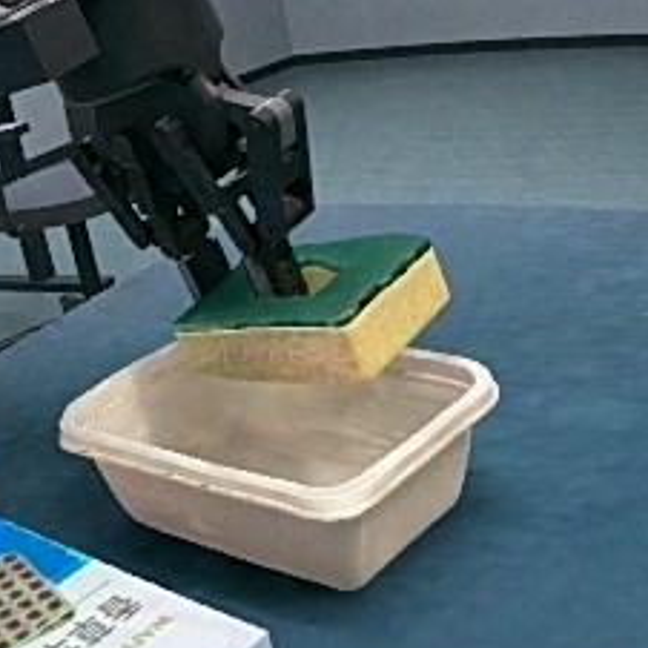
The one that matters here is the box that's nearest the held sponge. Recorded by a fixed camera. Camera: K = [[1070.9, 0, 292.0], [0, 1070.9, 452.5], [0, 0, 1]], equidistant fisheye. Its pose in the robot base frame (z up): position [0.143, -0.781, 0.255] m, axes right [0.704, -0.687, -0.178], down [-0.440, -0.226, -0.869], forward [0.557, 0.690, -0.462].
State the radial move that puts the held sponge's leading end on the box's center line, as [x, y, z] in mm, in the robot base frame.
[-30.9, 4.7, 0.0]

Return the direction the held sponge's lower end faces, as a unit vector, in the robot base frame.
[0.19, -0.08, -0.98]

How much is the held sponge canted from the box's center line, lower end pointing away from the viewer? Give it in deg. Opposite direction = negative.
+4

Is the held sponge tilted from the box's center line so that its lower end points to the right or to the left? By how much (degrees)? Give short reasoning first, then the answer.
Lower end at (314, 336)
20 mm back along its center line: (297, 299)
If it were straight, that would be at (306, 295)
The difference has a component of 9.2 px to the left
At about 2.27 px/mm, that's 9.2 / 2.27 = 4.1 mm
Its tail end leans asin(4.1 / 20) = 12° that way, so its lower end points to the right
=> 12° right

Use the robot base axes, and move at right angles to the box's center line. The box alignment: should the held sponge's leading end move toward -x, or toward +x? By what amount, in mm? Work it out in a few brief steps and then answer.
Move to the right ≈ -26.8 mm, along [0.77, -0.64, 0.00]
Move away from the viewer ≈ -16.1 mm, along [0.64, 0.77, 0.00]
x: -26.8 × 0.77 + -16.1 × 0.64 = -30.9 mm
=> 30.9 mm -x

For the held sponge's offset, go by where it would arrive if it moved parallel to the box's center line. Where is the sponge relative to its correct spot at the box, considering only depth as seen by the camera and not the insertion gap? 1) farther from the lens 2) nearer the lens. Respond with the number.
1

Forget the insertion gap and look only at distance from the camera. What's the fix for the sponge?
Move it toward the camera.

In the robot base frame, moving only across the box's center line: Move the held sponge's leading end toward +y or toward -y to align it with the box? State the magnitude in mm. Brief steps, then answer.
Move to the right ≈ -26.8 mm, along [0.77, -0.64, 0.00]
Move away from the viewer ≈ -16.1 mm, along [0.64, 0.77, 0.00]
y: -26.8 × -0.64 + -16.1 × 0.77 = 4.8 mm
=> 4.8 mm +y

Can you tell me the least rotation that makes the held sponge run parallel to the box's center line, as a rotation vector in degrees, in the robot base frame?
[5, 11, 0]
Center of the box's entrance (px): (264, 396)
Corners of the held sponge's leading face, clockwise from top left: (181, 377), (275, 293), (456, 294), (364, 392)
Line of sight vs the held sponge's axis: 65°
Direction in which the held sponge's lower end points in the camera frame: [0.37, 0.78, 0.50]
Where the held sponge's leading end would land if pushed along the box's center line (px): (320, 371)
